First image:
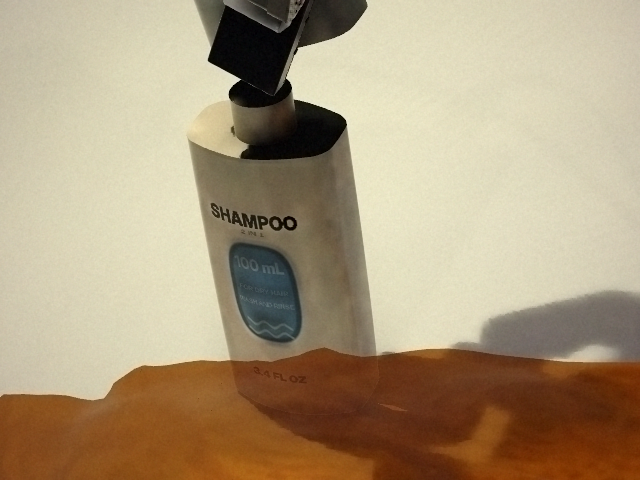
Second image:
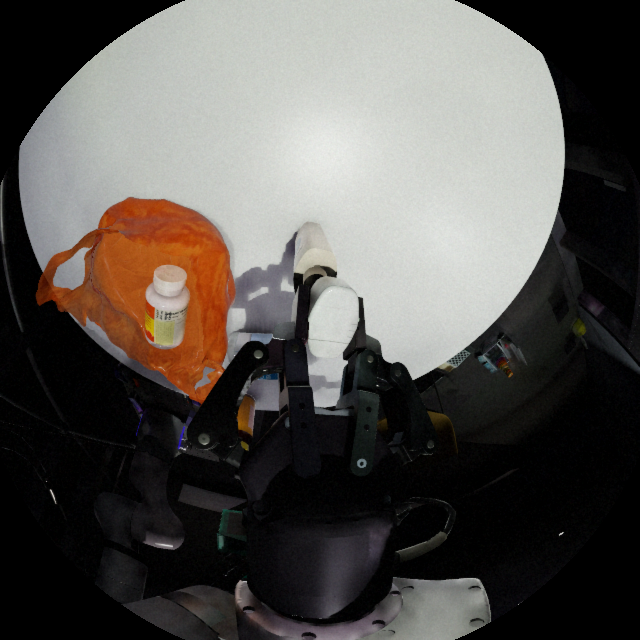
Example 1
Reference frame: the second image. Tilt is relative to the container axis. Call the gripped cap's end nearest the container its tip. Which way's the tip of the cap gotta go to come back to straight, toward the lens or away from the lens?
Toward

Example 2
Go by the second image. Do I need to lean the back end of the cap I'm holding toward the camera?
No.

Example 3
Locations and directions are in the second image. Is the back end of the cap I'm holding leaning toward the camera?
Yes.

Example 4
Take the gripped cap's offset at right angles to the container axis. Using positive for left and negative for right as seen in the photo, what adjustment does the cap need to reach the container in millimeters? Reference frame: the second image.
+3.8 mm

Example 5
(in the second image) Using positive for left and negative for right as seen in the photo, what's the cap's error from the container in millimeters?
-3.8 mm

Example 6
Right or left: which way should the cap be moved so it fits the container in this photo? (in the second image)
left

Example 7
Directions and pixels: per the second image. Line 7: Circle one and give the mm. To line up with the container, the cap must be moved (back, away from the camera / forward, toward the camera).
Forward, toward the camera, 10.3 mm

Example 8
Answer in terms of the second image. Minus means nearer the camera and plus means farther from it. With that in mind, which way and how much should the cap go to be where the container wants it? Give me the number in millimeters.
-10.3 mm

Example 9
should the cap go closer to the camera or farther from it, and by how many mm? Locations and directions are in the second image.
closer to the camera, 10.3 mm

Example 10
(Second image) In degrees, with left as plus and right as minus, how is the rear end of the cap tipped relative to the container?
-5.1°

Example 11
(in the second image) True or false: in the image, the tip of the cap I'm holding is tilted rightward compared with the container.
False

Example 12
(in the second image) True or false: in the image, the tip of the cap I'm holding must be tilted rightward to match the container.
True
